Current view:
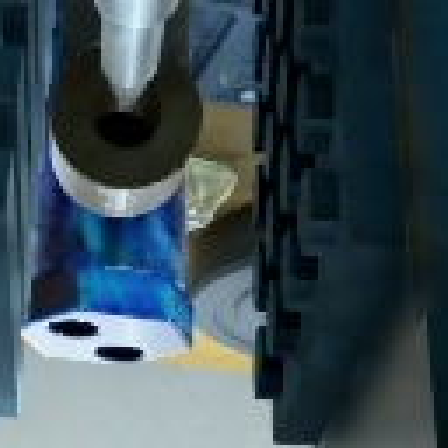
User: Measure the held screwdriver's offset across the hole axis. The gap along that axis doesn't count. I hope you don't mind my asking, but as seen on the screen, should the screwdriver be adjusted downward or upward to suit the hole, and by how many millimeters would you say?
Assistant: Downward, 1.5 mm
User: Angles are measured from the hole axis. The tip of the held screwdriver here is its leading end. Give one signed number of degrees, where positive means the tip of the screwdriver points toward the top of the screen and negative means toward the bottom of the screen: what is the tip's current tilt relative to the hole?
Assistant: -4
